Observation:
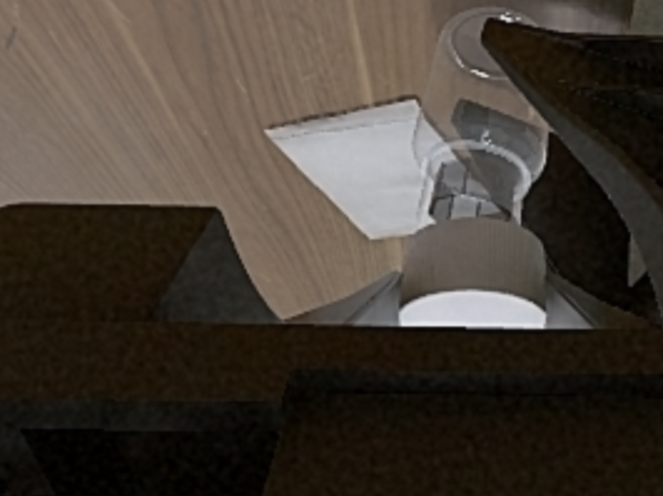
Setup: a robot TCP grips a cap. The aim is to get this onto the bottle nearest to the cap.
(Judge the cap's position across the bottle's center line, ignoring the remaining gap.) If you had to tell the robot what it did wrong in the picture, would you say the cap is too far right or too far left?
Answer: I'd say it's too far right.
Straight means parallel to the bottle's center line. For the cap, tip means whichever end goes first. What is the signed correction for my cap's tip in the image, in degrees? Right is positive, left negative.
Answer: 7°
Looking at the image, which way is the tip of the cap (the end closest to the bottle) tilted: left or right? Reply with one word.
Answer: left
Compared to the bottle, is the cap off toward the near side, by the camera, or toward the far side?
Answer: Toward the near side, 17.6 mm.
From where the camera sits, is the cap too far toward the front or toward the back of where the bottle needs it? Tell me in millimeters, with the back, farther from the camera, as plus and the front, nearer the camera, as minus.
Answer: -17.6 mm
